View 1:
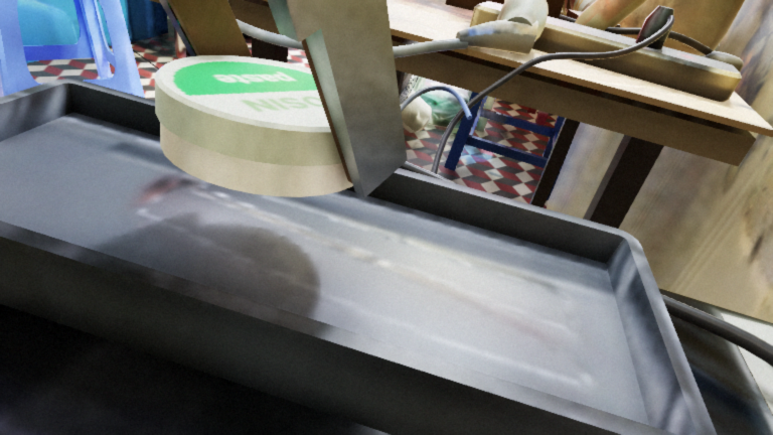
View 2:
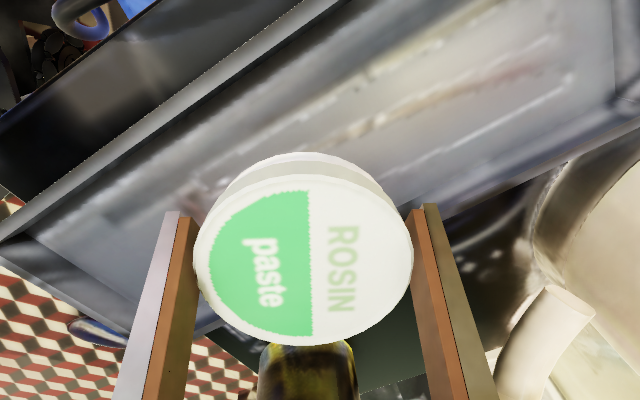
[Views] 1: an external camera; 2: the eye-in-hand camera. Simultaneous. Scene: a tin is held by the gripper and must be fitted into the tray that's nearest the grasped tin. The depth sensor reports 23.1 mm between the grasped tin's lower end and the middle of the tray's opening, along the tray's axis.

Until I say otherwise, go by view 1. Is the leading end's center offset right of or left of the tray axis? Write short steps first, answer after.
Leading end at [270, 148], tray at [286, 207]
Gap along the axis ≈ 23.1 mm
Pushed straight in, it lands at [267, 213]
Its miss has a component of 18.2 px left
Scale that way ≈ 3.17 px/mm
Offset = 18.2 / 3.17 = 5.7 mm
Final answer: Left
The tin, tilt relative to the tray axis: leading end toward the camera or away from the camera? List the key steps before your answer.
Leading end at [270, 148]
10 mm back along its center line: [274, 115]
If it were straight, that would be at [272, 116]
The difference has a component of 0.9 px away from the camera
At about 1.41 px/mm, that's 0.9 / 1.41 = 0.6 mm
Its tail end leans asin(0.6 / 10) = 3° that way, so its leading end points toward the camera
Final answer: Toward
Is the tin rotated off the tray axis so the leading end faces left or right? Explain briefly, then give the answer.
Leading end at [270, 148]
10 mm back along its center line: [274, 115]
If it were straight, that would be at [272, 116]
The difference has a component of 1.8 px right
At about 3.67 px/mm, that's 1.8 / 3.67 = 0.5 mm
Its tail end leans asin(0.5 / 10) = 3° that way, so its leading end points left
Final answer: Left
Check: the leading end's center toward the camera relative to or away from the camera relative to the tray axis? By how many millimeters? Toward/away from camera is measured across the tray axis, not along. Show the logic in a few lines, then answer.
View 1: leading end at [270, 148], tray at [286, 207]
View 2: leading end at [305, 237], tray at [302, 182]
Let g be the gap along the axis, d the offset away from view 1's camera, and s the offset to the right in view 1
s ≈ -5.8 mm
In view 1 it looks 16.9 mm out along the axis: 0.83 g + 0.55 d + 0.01 s = 16.9
In view 2 it looks 17.8 mm out along the axis: 0.5 g - 0.52 d - 0.7 s = 17.8
Solving: g = 23.2 mm, d = -4.1 mm
Final answer: Toward, 4.1 mm
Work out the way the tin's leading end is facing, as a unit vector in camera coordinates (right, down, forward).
[-0.21, 0.85, 0.48]
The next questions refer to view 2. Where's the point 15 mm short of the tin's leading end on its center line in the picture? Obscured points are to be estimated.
[305, 267]
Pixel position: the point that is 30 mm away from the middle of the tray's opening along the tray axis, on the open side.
[305, 233]
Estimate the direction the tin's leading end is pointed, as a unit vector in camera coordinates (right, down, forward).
[-0.04, -0.48, 0.88]
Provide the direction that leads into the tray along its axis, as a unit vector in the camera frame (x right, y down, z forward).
[-0.07, -0.55, 0.83]
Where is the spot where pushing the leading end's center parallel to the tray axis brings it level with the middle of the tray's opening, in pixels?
[303, 198]
